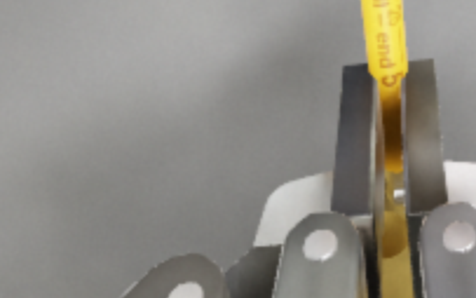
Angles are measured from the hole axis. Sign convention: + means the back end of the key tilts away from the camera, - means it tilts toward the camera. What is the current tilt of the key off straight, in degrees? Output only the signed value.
-1.5
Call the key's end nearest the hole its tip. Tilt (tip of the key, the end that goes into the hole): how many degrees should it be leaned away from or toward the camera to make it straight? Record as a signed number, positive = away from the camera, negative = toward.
-1.5°
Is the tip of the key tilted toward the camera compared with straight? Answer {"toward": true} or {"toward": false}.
{"toward": false}
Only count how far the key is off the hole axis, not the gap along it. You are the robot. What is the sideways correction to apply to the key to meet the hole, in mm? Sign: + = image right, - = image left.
-3.8 mm
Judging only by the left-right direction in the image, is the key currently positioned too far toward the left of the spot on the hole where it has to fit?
No
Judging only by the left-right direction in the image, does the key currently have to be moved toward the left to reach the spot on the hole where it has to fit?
Yes
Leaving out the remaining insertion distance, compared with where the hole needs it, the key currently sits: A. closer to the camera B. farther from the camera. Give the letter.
B
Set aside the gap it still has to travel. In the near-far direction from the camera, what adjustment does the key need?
Move it nearer the camera.
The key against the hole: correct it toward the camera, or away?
toward the camera
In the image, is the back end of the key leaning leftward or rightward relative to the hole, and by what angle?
Leftward, 4.3°
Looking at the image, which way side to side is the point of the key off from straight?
Right
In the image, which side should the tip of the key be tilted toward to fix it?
Left
